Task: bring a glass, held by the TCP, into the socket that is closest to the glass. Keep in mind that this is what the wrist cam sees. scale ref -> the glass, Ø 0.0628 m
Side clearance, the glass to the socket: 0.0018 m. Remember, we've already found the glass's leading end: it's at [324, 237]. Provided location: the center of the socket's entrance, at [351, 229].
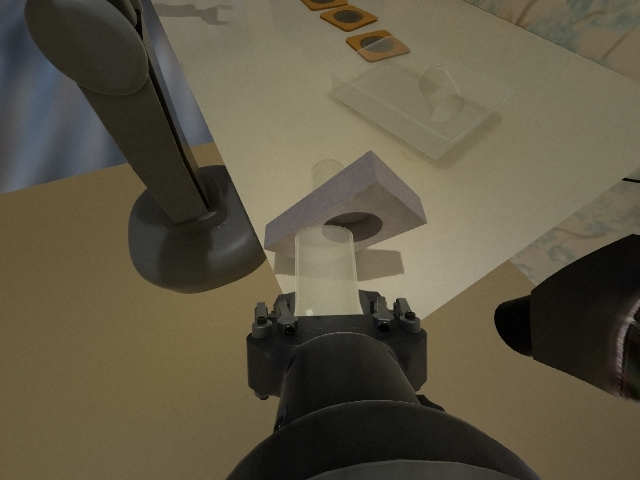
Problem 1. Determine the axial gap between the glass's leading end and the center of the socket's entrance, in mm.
6.9 mm
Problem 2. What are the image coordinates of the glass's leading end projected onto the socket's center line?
[352, 234]
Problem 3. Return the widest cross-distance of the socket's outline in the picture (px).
62 px
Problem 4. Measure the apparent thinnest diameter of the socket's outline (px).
30 px
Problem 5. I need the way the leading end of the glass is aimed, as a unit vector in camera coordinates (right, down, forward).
[-0.04, -0.92, 0.39]
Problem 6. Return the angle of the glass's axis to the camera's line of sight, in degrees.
67 deg
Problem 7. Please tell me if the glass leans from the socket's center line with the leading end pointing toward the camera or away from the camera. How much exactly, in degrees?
Toward, 4 deg
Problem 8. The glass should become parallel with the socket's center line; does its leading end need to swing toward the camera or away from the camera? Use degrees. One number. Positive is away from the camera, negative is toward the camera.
4
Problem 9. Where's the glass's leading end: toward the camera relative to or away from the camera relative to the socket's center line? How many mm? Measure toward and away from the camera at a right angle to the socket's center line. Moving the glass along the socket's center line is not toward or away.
Hard to tell from this view: probably between 1.0 mm toward and 9.0 mm away. A closer look or another angle would help.
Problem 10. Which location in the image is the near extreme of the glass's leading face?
[320, 225]
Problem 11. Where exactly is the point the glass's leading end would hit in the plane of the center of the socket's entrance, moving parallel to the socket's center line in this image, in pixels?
[323, 232]
